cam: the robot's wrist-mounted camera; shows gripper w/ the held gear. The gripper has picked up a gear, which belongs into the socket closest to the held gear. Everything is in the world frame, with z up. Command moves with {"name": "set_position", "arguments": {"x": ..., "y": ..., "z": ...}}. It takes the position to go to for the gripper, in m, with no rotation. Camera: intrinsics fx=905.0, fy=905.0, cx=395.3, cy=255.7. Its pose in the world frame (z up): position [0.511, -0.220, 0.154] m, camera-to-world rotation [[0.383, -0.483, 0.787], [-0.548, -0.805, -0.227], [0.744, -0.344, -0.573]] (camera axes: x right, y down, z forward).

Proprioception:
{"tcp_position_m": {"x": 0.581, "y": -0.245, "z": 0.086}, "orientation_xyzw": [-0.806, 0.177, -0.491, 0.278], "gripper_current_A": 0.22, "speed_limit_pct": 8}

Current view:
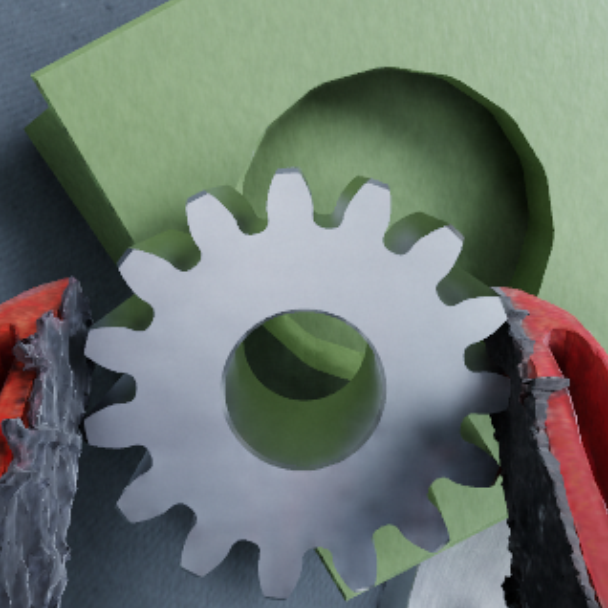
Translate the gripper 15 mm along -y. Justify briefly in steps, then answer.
Now at {"x": 0.581, "y": -0.245, "z": 0.086}
Move by {"x": 0.000, "y": -0.015, "z": 0.000}
x: 0.581 + 0.000 = 0.581
y: -0.245 - 0.015 = -0.260
z: 0.086 + 0.000 = 0.086
Final answer: {"name": "set_position", "arguments": {"x": 0.581, "y": -0.260, "z": 0.086}}
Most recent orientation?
[-0.806, 0.177, -0.491, 0.278]
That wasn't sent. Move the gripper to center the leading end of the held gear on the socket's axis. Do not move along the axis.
{"name": "set_position", "arguments": {"x": 0.590, "y": -0.242, "z": 0.100}}
